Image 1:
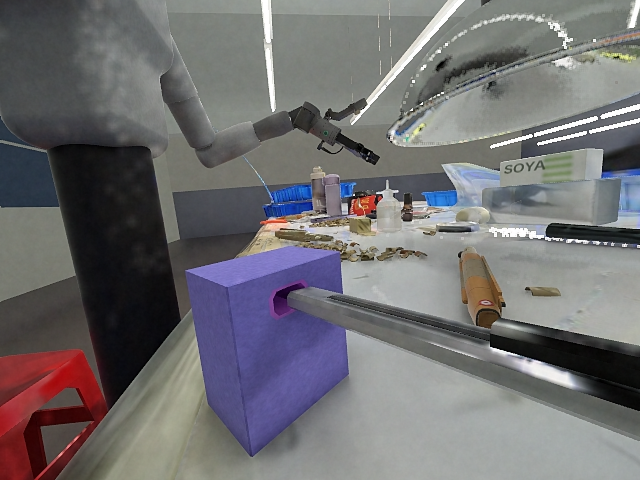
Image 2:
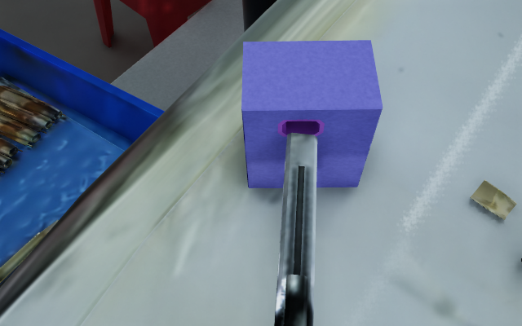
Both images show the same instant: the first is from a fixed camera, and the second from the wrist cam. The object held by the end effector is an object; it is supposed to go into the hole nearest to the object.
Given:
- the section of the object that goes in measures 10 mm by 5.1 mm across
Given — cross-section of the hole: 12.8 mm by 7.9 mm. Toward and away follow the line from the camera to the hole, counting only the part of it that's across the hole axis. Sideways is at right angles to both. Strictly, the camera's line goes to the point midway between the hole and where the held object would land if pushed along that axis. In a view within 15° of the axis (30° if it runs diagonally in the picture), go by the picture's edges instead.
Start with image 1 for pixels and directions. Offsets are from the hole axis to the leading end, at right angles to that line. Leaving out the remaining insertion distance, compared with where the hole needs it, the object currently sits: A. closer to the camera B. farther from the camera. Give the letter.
A
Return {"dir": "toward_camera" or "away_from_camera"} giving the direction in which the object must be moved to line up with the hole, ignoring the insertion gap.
{"dir": "away_from_camera"}
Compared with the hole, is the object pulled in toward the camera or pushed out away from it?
Pulled in
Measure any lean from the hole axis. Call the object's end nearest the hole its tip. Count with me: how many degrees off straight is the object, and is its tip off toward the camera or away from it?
6 degrees, away from the camera.
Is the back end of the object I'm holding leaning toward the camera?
Yes.
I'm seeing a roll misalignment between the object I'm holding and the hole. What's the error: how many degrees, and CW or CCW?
5° CW
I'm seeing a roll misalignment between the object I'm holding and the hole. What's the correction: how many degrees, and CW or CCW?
5° CCW
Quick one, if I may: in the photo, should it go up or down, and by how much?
Down, 1.4 mm
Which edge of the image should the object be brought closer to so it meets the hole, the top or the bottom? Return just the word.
bottom
